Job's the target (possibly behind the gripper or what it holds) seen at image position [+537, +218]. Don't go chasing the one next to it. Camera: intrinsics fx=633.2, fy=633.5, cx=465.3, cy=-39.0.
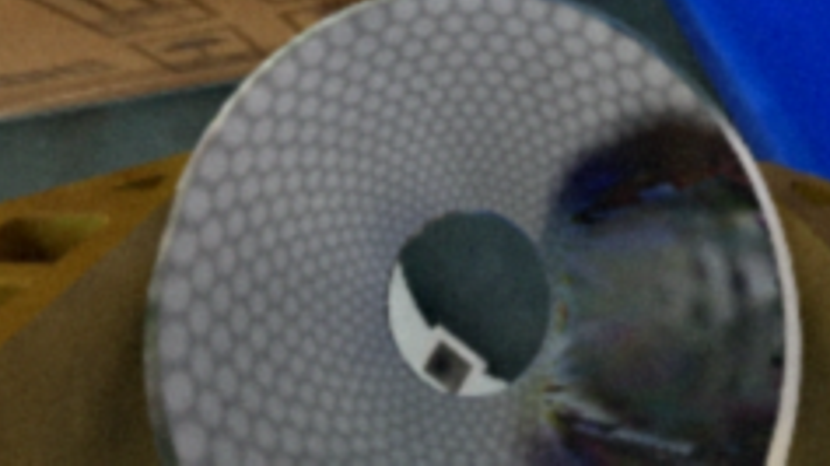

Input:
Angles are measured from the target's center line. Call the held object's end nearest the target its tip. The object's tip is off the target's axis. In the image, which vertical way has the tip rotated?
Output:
Down
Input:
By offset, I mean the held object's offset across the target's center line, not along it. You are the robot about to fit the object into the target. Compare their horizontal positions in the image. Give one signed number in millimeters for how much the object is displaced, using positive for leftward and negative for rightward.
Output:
+14.2 mm
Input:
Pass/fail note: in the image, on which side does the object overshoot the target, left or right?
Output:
Left
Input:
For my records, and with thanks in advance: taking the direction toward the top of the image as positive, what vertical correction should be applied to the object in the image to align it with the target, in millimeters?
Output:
+15.2 mm
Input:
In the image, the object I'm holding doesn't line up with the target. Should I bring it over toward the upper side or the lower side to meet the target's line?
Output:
upper
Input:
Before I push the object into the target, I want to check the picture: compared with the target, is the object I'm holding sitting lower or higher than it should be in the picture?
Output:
lower
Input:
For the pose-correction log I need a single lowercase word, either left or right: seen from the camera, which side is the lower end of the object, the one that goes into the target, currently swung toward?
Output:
left
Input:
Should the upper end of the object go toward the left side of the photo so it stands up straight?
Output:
Yes
